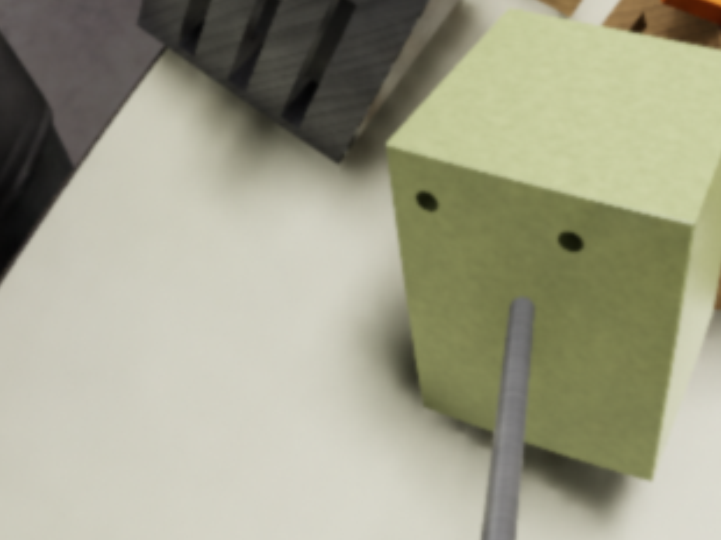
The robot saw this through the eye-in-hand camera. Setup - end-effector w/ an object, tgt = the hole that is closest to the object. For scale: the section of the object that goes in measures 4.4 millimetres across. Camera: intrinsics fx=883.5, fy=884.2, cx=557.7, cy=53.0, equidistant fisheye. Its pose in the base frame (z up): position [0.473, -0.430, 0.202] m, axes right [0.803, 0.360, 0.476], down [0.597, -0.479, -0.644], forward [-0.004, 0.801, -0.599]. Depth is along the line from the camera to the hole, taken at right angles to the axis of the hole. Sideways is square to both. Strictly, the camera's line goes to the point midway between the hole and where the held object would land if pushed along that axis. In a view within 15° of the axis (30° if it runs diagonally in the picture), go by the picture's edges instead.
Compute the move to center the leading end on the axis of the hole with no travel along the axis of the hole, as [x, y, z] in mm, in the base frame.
[1.7, 0.0, 3.2]

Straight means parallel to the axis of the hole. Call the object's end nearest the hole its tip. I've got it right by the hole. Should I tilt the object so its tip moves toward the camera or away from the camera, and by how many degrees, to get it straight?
Tip toward the camera, 20°

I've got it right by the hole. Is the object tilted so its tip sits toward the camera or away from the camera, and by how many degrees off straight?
Tip away from the camera, 20°

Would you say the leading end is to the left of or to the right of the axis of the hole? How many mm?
Left, 2.2 mm

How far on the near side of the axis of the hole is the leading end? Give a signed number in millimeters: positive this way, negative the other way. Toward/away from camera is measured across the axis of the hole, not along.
-2.8

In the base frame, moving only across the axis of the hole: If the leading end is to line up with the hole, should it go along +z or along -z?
+z

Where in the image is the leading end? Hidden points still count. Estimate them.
(522, 302)

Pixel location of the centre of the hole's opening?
(570, 241)

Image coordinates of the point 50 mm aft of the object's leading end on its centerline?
(501, 508)

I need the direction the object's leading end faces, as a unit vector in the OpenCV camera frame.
[0.02, -0.30, 0.95]

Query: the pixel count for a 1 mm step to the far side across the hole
3.7

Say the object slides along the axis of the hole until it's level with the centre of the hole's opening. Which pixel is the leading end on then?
(555, 245)

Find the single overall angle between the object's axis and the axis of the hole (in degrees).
24°

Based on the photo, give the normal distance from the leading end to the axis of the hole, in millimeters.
3.6 mm
